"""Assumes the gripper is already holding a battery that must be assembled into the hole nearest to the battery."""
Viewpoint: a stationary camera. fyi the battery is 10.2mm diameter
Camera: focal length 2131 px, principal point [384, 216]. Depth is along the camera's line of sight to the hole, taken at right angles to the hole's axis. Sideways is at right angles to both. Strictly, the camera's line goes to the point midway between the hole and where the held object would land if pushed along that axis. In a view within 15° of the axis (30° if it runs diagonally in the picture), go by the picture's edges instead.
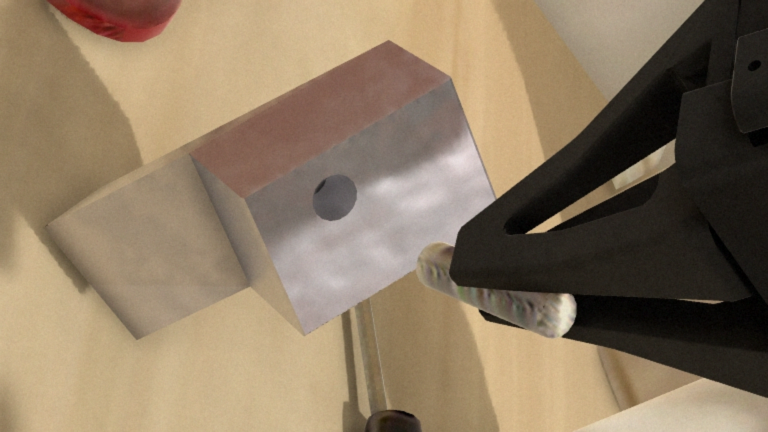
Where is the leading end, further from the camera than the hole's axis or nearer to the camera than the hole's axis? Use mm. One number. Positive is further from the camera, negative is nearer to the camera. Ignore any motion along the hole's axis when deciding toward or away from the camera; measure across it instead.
3.7
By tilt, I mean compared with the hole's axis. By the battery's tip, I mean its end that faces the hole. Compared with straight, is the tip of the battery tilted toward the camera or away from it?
The tip is tilted 2.7° toward the camera.
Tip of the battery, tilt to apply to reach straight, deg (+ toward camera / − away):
-2.7°
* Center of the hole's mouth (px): [334, 197]
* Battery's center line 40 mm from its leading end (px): [546, 309]
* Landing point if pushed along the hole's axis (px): [349, 200]
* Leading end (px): [431, 262]
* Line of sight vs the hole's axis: 32.0 deg
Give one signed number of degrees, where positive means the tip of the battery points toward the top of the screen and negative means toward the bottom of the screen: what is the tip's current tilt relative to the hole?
-9.5
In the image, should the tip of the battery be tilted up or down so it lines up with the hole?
up
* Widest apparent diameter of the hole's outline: 49 px
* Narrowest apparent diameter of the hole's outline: 41 px
